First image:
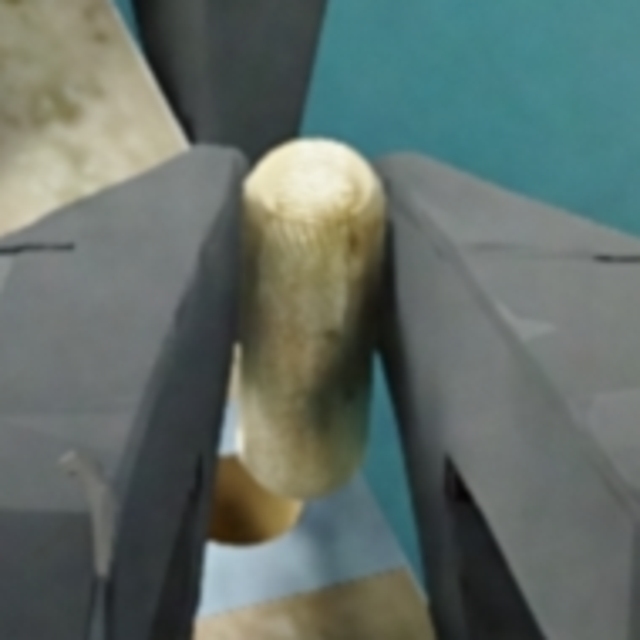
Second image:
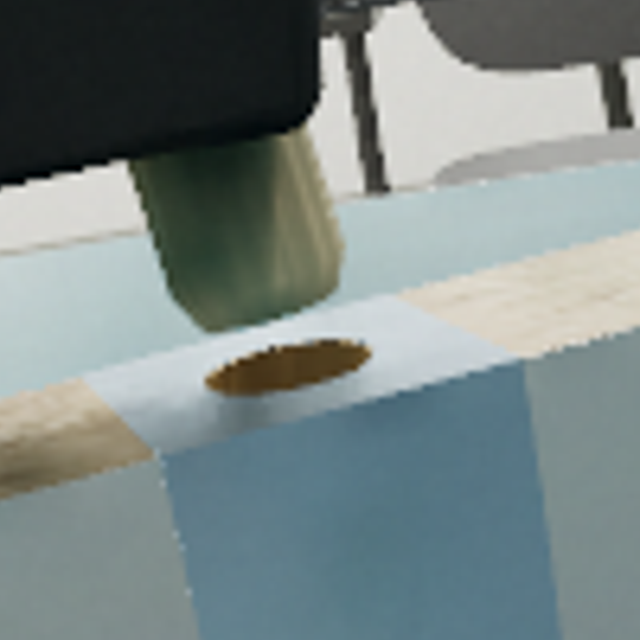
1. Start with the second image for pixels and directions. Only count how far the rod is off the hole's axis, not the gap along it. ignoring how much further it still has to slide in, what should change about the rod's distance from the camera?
make it farther

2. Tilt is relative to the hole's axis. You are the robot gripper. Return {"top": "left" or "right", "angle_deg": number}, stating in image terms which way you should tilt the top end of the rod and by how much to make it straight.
{"top": "right", "angle_deg": 6}

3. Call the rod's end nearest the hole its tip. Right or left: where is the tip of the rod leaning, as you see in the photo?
right

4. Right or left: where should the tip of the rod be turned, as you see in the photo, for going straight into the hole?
left
